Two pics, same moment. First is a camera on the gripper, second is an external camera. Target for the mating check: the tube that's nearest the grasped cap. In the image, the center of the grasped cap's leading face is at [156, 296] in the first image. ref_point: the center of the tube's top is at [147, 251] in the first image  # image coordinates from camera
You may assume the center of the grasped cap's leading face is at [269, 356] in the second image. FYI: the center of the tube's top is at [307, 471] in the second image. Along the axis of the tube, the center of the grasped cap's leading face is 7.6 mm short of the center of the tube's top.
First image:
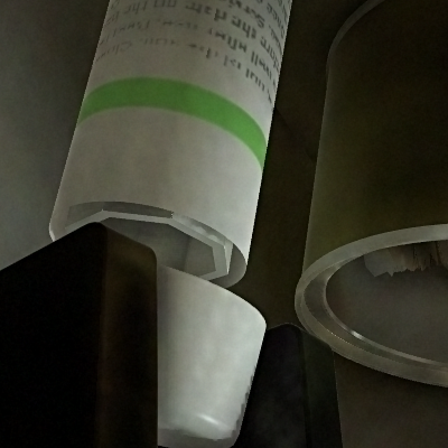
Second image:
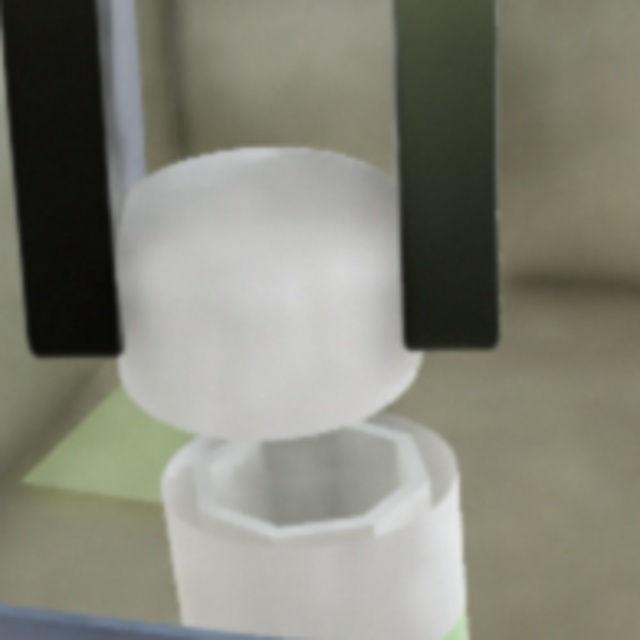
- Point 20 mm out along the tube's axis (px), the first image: [113, 419]
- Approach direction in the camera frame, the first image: [0.17, -0.90, 0.41]
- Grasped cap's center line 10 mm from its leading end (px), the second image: [259, 250]
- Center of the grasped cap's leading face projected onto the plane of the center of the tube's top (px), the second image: [277, 438]
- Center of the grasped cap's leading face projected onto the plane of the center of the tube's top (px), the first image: [169, 232]
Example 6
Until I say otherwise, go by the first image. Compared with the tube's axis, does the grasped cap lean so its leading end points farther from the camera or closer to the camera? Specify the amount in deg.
Closer, 7°
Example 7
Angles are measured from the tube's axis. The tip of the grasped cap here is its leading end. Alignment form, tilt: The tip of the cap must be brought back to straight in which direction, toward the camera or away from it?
The tip must be brought back 7° away from the camera.
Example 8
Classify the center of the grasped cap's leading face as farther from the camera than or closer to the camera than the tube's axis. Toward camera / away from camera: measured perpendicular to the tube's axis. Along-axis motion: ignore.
Closer
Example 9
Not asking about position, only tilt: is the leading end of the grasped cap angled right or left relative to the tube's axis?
Right
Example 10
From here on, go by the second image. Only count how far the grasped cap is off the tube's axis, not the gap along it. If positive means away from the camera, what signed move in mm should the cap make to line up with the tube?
-6.1 mm
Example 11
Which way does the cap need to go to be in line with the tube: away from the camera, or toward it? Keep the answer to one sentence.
It needs to go toward the camera.
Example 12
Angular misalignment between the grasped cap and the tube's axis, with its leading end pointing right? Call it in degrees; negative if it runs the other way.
-1
